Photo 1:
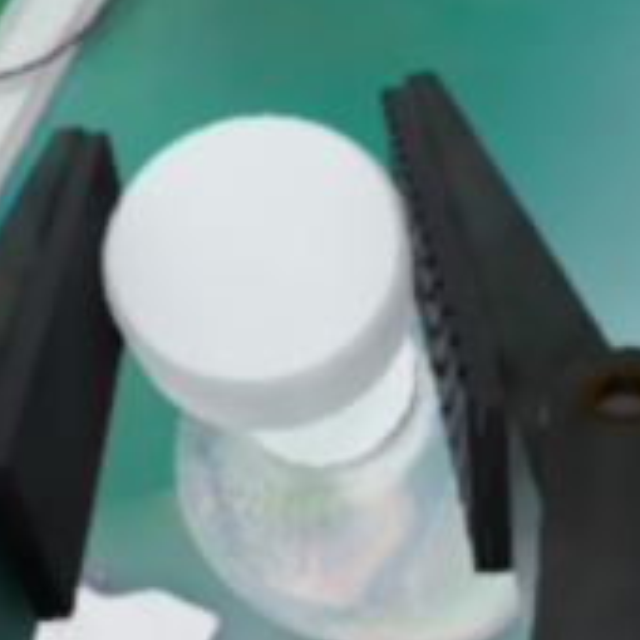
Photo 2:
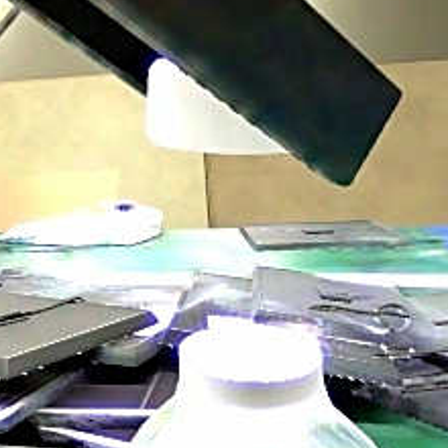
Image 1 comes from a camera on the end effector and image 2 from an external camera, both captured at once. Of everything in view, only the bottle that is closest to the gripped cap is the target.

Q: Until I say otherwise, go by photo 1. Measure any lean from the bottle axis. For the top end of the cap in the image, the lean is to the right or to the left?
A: right
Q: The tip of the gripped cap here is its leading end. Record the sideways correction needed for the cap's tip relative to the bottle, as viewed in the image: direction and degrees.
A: Right, 8°
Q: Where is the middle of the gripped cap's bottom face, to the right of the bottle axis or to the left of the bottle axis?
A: Right
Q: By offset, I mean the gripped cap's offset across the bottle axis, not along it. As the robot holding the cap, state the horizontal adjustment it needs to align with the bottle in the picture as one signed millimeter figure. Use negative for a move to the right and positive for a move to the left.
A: +3 mm
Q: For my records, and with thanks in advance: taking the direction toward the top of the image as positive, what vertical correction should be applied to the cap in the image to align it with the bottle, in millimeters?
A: +2 mm
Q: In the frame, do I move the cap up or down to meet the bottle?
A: up
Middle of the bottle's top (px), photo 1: (323, 376)
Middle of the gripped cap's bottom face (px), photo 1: (270, 296)
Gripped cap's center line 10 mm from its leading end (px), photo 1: (260, 266)
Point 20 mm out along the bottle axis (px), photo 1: (294, 342)
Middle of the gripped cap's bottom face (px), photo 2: (229, 138)
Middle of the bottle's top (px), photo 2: (248, 350)
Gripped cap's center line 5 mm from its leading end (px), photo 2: (229, 115)
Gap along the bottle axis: 46 mm
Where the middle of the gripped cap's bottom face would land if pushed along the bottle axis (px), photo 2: (245, 357)
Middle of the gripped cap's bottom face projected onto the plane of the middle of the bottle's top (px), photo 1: (343, 388)
